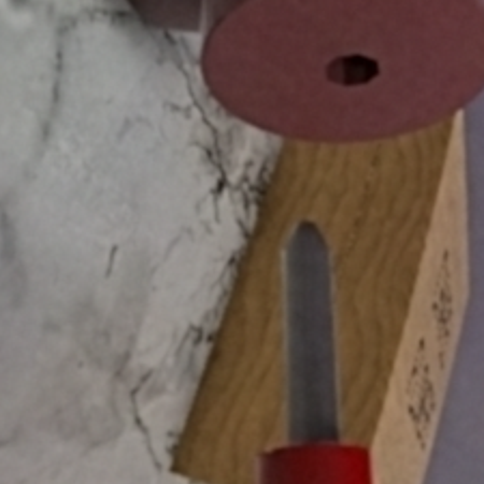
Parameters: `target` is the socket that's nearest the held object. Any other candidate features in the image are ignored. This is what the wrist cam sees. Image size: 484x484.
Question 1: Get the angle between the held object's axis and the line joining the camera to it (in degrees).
61°

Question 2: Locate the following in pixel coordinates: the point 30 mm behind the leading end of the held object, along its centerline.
[313, 411]

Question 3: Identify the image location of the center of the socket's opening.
[351, 70]

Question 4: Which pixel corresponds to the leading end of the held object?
[305, 224]

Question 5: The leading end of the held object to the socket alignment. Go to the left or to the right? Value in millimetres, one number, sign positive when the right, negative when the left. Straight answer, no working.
9.0

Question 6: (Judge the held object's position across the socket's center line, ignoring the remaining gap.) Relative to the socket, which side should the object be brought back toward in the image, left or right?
Right

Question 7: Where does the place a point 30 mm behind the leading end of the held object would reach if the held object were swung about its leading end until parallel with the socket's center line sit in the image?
[312, 416]

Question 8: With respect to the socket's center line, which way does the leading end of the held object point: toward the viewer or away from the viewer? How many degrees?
away, 6°

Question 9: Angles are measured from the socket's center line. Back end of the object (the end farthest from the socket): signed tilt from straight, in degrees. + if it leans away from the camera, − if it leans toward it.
-6°

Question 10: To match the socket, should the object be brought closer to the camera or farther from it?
Farther

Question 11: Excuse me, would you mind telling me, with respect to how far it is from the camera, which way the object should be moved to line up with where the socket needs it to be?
Farther from the camera

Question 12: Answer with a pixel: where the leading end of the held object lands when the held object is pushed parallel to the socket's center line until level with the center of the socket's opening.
[300, 64]
